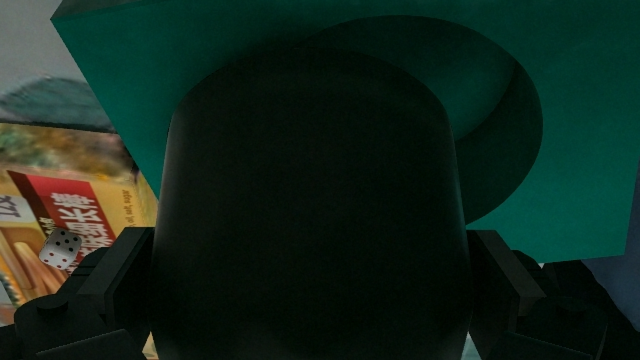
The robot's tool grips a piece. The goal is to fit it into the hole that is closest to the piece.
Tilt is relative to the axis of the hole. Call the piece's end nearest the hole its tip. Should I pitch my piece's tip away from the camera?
Yes.
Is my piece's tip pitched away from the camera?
No.
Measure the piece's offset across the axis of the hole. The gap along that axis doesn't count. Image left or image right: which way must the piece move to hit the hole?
Image right
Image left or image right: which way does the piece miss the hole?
Image left
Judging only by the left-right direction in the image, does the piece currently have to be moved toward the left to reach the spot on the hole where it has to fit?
No
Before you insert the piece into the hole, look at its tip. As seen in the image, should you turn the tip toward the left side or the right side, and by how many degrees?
The right side, 3 degrees
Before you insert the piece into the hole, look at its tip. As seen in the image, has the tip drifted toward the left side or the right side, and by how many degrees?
The left side, 3 degrees
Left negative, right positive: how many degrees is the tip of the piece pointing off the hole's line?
-3°
